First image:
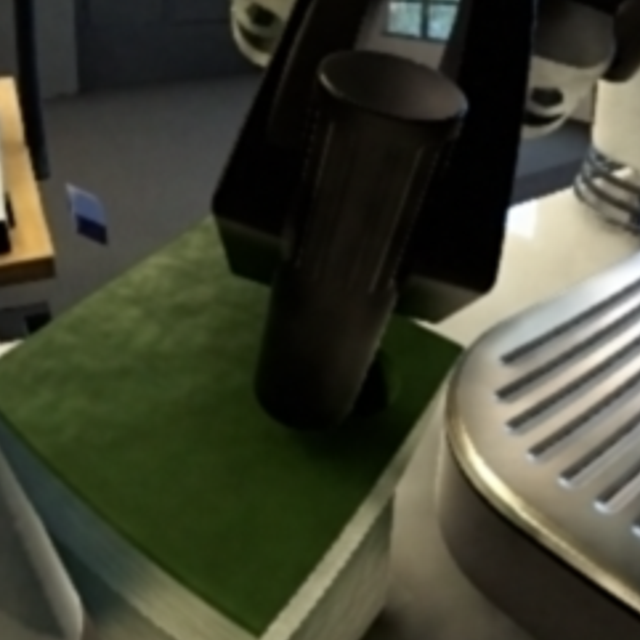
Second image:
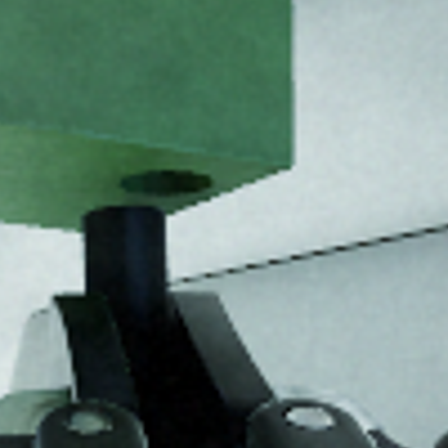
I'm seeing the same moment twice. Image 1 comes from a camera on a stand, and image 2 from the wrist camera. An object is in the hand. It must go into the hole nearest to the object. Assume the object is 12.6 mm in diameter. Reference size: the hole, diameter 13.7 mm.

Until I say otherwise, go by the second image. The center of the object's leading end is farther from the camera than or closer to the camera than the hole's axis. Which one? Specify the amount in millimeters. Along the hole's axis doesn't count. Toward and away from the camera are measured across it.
Farther, 5 mm

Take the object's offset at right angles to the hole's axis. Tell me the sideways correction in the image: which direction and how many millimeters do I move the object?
Right, 6 mm

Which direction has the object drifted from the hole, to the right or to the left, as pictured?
It has drifted to the left.

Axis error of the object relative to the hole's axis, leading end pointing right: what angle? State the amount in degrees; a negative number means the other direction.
-3

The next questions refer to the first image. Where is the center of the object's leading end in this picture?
(304, 388)

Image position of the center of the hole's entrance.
(349, 375)

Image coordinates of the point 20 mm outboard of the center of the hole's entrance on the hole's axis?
(379, 268)

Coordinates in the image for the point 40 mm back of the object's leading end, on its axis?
(387, 103)

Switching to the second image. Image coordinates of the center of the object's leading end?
(123, 214)

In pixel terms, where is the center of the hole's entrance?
(165, 183)

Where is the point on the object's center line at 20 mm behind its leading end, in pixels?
(128, 346)

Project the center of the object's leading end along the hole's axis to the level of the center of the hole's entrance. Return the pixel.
(123, 193)

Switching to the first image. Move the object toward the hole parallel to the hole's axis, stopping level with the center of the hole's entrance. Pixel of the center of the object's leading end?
(301, 403)

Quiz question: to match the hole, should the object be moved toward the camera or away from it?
Away from it

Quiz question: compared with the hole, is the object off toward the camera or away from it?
Toward it
